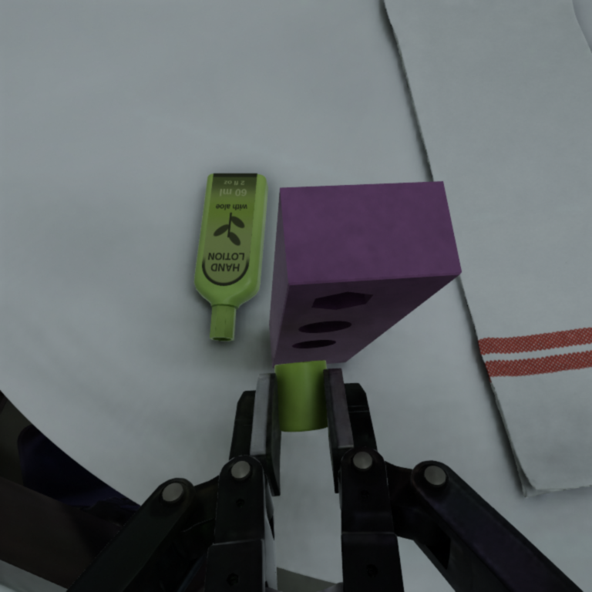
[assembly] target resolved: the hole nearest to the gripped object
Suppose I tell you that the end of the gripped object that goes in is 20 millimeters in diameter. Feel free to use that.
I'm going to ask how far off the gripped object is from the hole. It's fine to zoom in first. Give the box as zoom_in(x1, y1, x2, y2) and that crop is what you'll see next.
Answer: zoom_in(210, 270, 390, 450)
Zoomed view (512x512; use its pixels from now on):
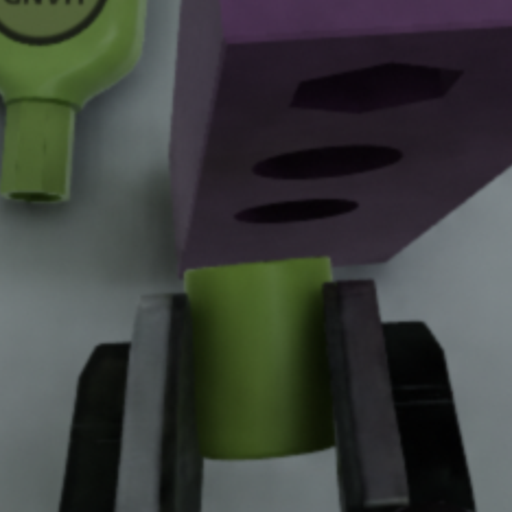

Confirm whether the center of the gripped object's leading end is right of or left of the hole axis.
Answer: left

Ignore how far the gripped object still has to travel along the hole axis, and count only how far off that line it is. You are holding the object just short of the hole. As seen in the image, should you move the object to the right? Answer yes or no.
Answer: Yes

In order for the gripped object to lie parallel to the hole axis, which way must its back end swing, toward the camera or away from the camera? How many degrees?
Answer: toward, 6°

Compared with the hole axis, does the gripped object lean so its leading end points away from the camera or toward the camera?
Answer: toward

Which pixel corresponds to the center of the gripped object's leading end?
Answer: (256, 263)

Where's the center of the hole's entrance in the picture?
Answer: (327, 163)

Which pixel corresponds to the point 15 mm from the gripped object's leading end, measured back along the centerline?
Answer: (268, 378)

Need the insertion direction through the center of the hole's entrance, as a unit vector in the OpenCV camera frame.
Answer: [-0.09, -0.96, 0.28]

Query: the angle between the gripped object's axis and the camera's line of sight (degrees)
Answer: 88°

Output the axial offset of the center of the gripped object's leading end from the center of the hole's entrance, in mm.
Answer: 13.0 mm

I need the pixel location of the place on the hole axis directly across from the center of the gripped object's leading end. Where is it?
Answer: (337, 257)

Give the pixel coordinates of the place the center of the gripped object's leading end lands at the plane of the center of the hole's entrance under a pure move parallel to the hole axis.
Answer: (247, 168)

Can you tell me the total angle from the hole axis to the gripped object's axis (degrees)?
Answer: 6°
